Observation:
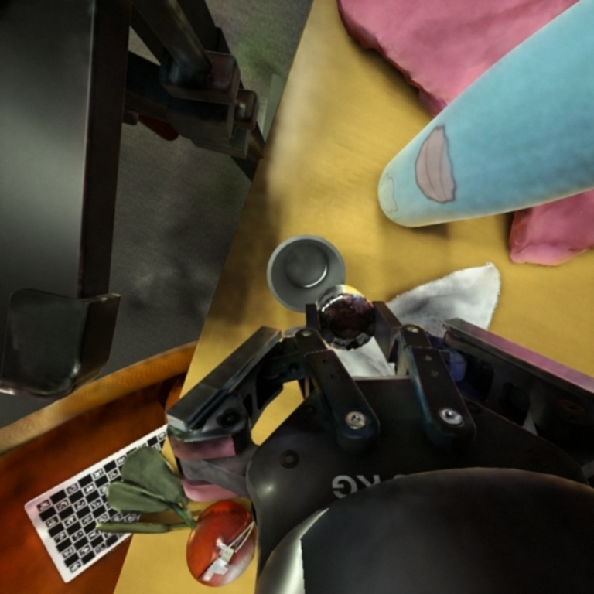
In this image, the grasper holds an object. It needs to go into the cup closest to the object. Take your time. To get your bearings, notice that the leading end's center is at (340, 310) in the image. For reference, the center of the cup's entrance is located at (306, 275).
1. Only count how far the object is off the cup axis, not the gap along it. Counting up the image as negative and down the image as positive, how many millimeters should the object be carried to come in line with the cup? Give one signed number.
-25 mm
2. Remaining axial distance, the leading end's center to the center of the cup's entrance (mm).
Unclear when looking along the axis: about 0 to 11 mm. A look from the side would settle it.
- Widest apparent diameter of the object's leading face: 53 px
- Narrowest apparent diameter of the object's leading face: 50 px
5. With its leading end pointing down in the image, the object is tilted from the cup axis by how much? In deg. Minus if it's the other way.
-0.4
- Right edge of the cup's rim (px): (341, 275)
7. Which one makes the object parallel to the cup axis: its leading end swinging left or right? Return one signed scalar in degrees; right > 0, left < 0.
0.3
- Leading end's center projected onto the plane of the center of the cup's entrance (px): (339, 308)
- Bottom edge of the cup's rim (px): (306, 309)
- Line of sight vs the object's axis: 16.8 degrees
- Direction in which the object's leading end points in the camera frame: [0.03, -0.21, 0.98]
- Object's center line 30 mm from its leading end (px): (346, 323)
